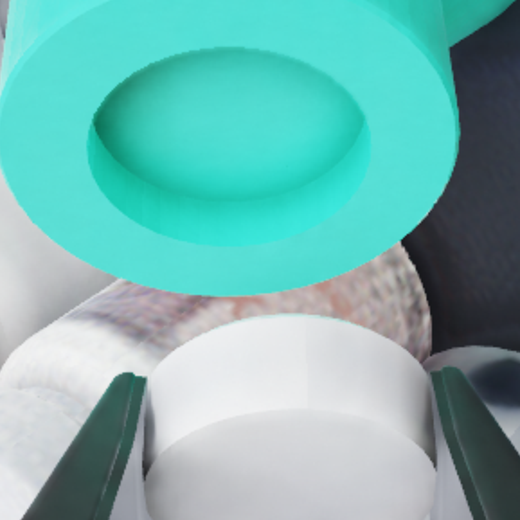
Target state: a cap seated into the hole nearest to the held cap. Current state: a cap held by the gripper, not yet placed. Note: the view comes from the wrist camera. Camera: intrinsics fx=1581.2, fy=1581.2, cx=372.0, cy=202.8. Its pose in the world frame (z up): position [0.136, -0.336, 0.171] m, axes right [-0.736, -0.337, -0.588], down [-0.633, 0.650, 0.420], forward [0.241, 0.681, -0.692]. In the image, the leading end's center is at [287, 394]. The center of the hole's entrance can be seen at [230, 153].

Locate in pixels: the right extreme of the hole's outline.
[372, 149]

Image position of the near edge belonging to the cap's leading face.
[287, 303]

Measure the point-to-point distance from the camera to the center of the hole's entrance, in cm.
16.7 cm

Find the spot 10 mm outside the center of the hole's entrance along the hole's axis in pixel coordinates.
[231, 224]

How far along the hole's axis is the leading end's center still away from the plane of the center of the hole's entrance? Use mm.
29.9 mm

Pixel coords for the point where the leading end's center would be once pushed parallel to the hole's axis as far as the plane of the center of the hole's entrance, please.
[278, 162]

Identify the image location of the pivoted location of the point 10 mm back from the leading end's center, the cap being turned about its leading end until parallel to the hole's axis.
[291, 486]

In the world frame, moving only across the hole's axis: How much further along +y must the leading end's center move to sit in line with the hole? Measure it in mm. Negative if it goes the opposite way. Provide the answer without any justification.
0.0

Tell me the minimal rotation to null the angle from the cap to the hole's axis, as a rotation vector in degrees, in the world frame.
[0, -1, 0]

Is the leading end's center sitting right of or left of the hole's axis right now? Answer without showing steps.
Right

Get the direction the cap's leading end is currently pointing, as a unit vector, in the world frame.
[0.67, -0.01, -0.74]

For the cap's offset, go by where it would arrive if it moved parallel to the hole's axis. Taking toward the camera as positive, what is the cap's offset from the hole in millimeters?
-1.6 mm

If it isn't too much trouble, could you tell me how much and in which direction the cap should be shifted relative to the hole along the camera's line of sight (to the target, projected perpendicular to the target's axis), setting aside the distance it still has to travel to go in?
1.6 mm toward the camera
